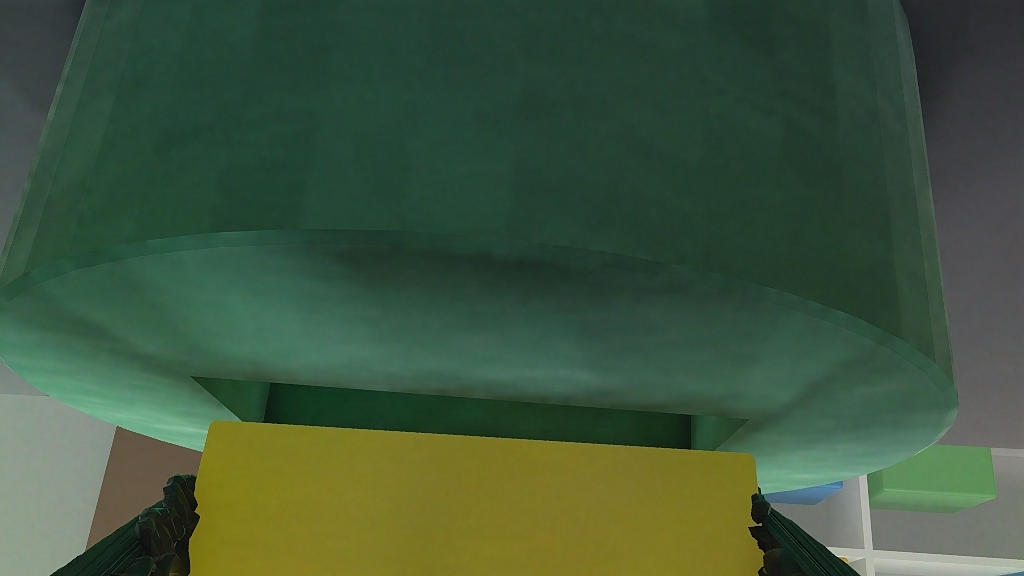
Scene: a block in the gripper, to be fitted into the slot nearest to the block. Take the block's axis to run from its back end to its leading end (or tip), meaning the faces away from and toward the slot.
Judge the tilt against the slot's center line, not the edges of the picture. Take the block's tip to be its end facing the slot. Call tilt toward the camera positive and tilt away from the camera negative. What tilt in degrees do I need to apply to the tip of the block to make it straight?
+9°

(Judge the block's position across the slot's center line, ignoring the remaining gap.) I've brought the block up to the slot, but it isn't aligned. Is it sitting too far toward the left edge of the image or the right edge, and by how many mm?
The right edge, 2 mm

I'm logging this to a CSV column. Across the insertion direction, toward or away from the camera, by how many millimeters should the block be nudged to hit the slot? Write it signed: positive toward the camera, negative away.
1

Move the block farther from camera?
No
